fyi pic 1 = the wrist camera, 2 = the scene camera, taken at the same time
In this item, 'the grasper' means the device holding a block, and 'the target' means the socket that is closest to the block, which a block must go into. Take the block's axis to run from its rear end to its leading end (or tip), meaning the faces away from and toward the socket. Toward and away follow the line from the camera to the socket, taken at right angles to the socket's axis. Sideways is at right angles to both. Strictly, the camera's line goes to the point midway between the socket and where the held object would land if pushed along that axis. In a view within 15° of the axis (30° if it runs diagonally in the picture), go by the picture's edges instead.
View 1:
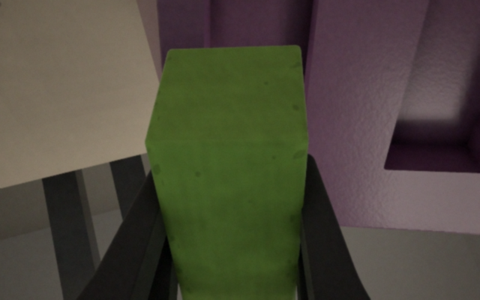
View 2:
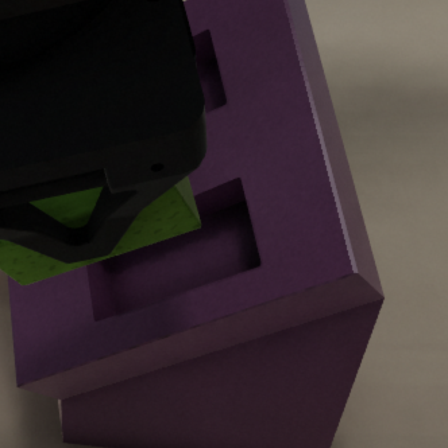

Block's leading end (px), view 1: (237, 148)
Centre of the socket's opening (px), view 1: (255, 78)
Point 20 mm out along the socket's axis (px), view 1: (252, 109)
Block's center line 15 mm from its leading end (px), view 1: (235, 196)
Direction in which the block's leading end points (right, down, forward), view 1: [0.04, -0.72, 0.70]
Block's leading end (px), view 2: (101, 221)
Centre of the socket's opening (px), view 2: (165, 253)
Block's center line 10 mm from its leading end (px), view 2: (88, 207)
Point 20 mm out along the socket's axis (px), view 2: (136, 234)
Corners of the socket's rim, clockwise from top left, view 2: (83, 242), (242, 175), (261, 265), (93, 325)
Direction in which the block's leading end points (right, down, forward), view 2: [0.38, 0.33, 0.86]
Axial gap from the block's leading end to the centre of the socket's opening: 40.7 mm
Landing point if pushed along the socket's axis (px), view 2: (166, 260)
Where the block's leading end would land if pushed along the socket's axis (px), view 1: (246, 76)
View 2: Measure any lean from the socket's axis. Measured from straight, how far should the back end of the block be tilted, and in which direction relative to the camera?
6°, away from the camera
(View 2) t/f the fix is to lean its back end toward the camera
false
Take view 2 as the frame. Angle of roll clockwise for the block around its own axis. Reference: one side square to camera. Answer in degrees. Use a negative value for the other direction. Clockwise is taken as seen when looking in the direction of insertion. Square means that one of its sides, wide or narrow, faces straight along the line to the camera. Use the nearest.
27
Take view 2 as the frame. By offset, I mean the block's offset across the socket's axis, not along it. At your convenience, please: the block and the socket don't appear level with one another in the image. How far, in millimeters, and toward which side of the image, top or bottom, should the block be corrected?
Toward the top, 2.2 mm
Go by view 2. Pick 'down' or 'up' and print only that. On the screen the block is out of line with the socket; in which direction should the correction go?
up
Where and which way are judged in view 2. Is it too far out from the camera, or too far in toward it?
Too far in toward the camera, 1.9 mm.
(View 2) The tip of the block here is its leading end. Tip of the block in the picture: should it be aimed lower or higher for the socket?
higher
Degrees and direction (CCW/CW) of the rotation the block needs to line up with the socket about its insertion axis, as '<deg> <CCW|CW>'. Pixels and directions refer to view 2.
3 CW
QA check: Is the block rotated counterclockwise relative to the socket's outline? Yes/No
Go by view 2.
Yes
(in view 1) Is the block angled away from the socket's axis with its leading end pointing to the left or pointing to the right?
Left
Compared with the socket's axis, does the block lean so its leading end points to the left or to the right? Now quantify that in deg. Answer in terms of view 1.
2° left
